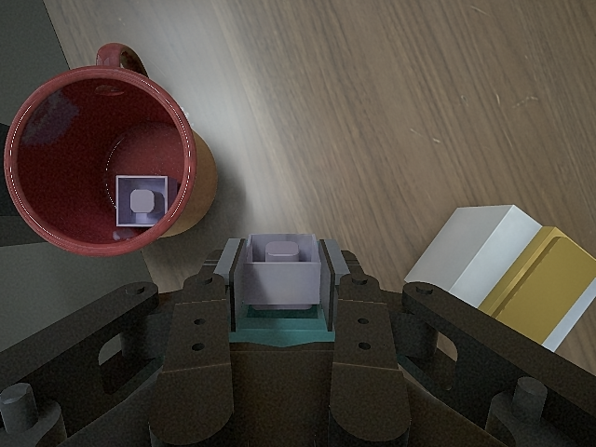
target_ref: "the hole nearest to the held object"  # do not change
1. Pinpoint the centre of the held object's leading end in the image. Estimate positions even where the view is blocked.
[282, 293]
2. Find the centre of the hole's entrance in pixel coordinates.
[282, 297]
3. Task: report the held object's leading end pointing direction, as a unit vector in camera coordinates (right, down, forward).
[-0.02, 0.94, 0.35]
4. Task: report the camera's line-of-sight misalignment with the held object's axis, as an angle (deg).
58°
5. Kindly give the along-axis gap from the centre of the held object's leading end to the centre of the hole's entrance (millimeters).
2.0 mm
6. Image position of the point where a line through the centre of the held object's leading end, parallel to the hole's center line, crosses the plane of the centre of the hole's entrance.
[282, 297]
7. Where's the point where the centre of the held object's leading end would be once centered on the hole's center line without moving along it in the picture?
[282, 293]
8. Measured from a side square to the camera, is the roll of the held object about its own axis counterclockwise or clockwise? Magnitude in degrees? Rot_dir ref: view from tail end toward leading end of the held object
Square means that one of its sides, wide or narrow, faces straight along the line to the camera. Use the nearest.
0°
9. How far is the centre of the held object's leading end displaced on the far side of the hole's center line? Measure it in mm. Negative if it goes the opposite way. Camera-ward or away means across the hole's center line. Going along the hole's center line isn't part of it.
-0.4
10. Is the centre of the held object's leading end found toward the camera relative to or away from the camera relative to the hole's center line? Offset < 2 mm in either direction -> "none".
none
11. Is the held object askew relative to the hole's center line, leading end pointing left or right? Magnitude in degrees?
0°
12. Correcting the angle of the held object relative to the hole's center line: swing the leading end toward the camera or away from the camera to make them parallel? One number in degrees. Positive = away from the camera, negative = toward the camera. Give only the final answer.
-3
